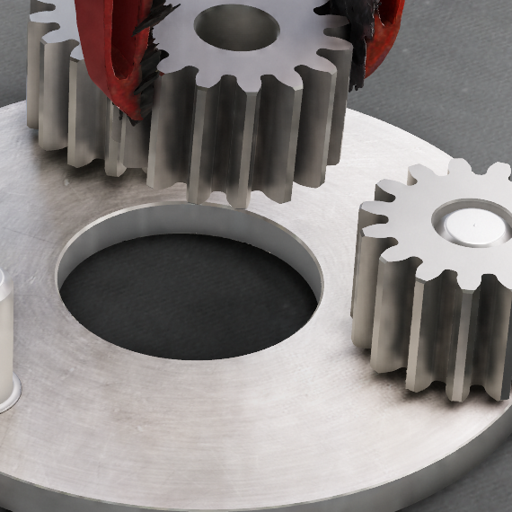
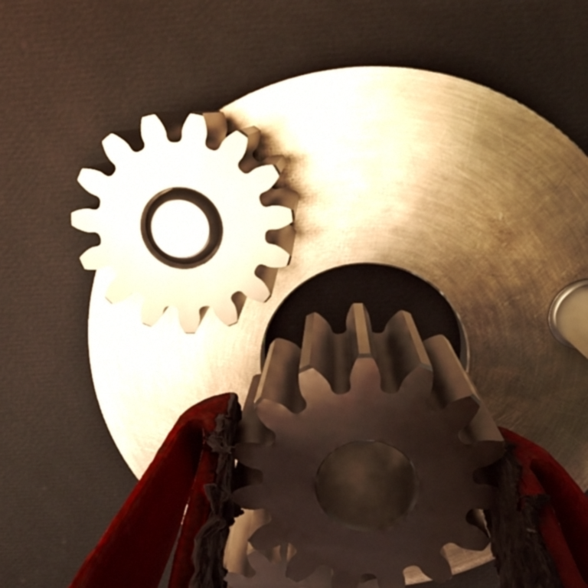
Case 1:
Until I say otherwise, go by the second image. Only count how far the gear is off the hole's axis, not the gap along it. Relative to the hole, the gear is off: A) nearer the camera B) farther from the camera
A
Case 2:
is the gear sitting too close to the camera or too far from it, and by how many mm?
too close to the camera, 5.9 mm
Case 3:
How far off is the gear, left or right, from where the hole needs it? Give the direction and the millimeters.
2.4 mm left
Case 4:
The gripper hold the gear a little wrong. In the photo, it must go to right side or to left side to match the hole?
Right side
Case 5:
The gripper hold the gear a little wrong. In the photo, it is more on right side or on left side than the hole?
Left side
